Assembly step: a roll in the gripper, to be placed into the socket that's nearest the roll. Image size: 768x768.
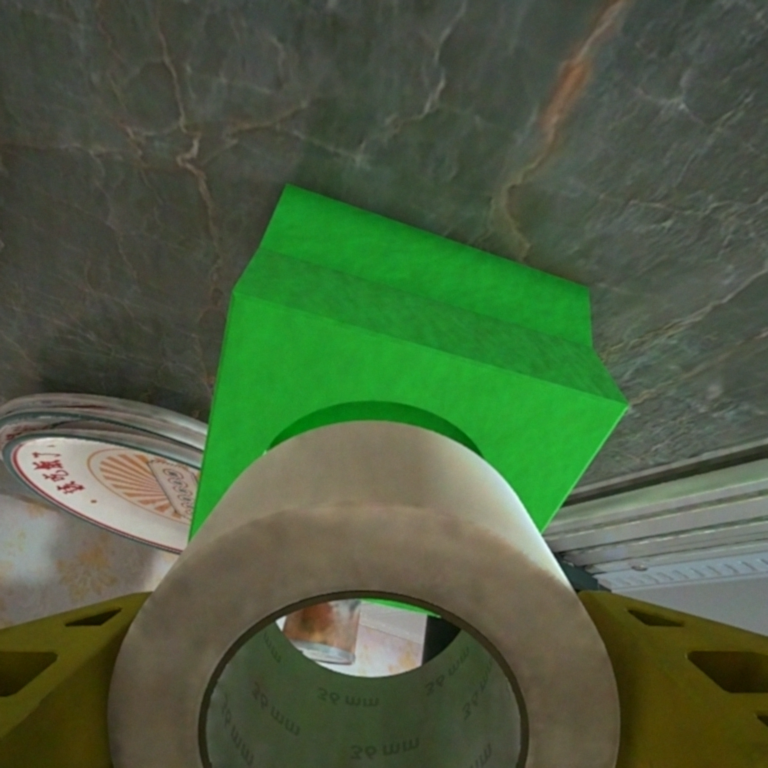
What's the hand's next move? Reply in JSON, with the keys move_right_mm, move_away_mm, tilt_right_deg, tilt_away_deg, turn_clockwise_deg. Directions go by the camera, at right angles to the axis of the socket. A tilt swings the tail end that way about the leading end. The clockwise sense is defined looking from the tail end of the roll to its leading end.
{"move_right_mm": -0.1, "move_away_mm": 21.0, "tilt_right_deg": 0, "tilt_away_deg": 21, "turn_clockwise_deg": 0}
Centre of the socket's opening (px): [373, 497]
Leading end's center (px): [370, 584]
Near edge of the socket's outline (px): [377, 400]
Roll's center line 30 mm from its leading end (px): [365, 702]
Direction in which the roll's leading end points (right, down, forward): [0.00, -0.19, 0.98]
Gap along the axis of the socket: 45.1 mm
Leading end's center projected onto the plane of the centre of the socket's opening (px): [376, 439]
